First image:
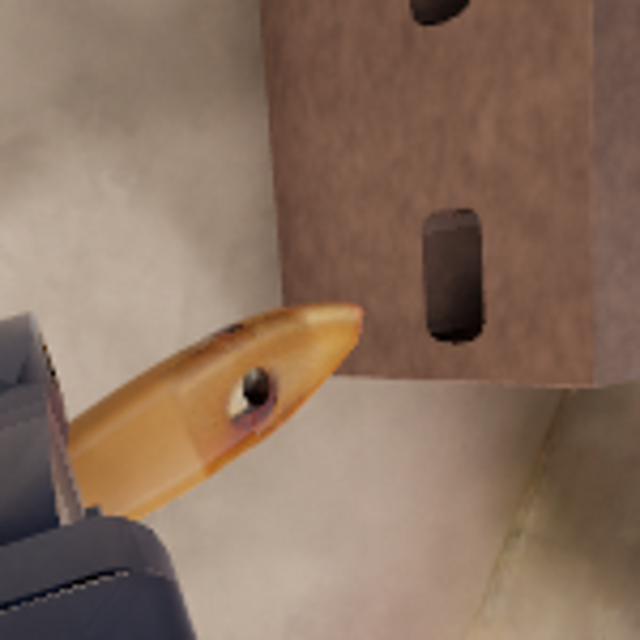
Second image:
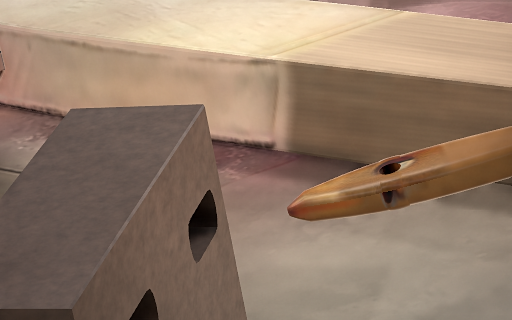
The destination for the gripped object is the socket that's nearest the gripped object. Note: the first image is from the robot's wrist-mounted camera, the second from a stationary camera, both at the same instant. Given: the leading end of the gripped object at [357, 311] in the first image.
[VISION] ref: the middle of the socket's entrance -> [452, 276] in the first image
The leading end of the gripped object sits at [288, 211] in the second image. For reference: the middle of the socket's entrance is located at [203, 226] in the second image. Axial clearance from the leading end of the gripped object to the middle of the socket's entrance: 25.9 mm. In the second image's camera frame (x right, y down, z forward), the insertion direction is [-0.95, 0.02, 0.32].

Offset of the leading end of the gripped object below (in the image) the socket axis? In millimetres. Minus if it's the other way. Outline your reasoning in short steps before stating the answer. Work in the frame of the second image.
Leading end at [288, 211], socket at [203, 226]
Gap along the axis ≈ 25.9 mm
Pushed straight in, it lands at [204, 212]
Its miss has a component of 13.1 px toward the top of the picture
Scale that way ≈ 3.4 px/mm
Offset = 13.1 / 3.4 = 3.9 mm
Answer: -3.9

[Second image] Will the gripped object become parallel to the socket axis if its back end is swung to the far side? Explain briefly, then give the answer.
If it were straight, the gripped object would be seen about 72° from end-on
It's seen about 82° from end-on
Its back end leans 82 - 72 = 10° to the far side, so its leading end points to the near side
Answer: no

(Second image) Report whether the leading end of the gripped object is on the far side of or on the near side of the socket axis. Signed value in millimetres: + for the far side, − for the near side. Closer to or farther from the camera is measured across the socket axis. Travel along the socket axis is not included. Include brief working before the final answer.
The second image: leading end at [288, 211], socket at [203, 226]
The first image: leading end at [357, 311], socket at [452, 276]
Let g be the gap along the axis, d the offset away from the second image's camera, and s the offset downward in the second image
s ≈ -3.8 mm
In the second image it looks 24.7 mm out along the axis: 0.94 g + 0.34 d = 24.7
In the first image it looks 3.1 mm across the axis (down is positive): 0.83 d - 0.56 s = 3.1
Solving: g = 25.9 mm, d = 1.2 mm
Answer: 1.2
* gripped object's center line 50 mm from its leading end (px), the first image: [159, 435]
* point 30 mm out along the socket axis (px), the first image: [327, 299]
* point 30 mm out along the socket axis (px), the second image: [300, 224]
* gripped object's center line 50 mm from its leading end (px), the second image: [455, 166]
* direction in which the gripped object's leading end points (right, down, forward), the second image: [-0.95, 0.26, 0.15]
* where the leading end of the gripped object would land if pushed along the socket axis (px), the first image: [465, 291]

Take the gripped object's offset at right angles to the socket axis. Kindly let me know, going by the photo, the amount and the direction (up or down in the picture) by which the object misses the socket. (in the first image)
Down, 3.1 mm

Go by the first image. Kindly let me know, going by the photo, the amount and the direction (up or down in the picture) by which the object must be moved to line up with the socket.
Up, 3.1 mm
